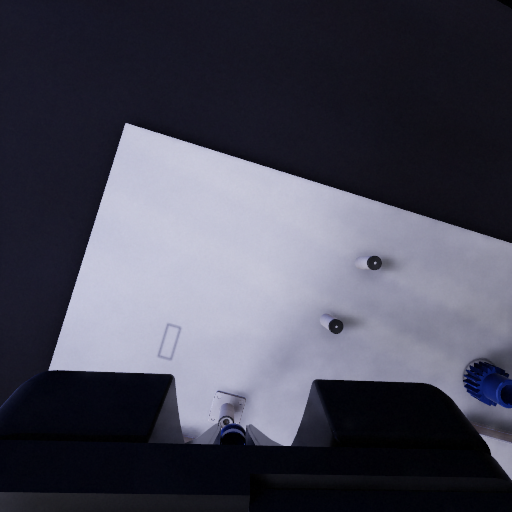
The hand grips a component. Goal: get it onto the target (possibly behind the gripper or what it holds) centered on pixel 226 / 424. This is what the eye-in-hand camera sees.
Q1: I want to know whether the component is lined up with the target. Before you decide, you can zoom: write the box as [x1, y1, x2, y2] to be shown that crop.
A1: [160, 390, 260, 490]
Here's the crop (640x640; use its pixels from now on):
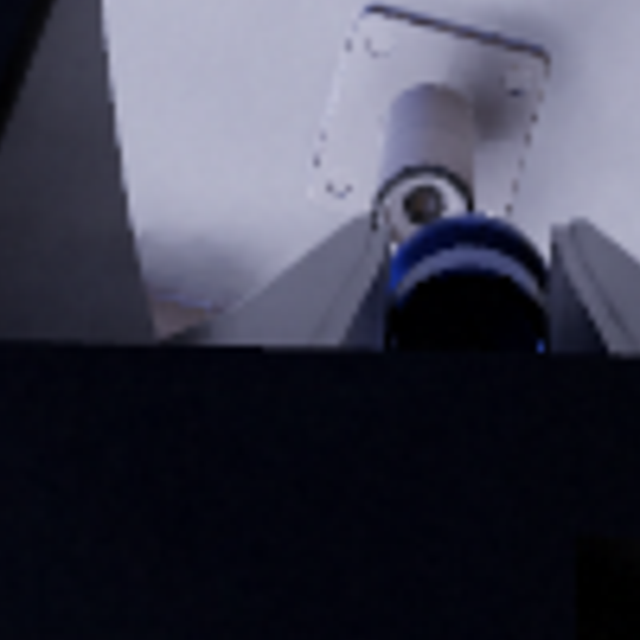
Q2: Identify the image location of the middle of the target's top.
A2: [423, 219]
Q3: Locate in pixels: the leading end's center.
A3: [466, 315]
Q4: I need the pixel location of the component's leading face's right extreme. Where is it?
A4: [559, 315]
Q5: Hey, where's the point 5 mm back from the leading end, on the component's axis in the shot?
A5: [465, 333]
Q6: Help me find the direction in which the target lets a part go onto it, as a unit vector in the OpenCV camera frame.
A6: [-0.06, 0.02, 1.00]
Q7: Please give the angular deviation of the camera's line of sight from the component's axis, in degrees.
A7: 13
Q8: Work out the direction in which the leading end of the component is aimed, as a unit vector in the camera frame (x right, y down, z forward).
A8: [-0.07, 0.29, 0.95]
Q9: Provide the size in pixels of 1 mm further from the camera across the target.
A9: 12.5
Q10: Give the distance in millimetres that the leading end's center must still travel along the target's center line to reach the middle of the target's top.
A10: 12.9 mm
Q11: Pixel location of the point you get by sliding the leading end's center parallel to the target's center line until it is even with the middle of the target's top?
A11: [467, 224]
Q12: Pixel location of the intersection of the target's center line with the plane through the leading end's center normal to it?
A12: [418, 310]
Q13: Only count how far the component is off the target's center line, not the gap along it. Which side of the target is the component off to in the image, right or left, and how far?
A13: Right, 3.6 mm
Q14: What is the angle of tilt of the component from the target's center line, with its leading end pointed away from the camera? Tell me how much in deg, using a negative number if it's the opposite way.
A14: 16
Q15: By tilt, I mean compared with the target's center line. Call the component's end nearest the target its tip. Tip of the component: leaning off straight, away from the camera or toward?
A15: Away
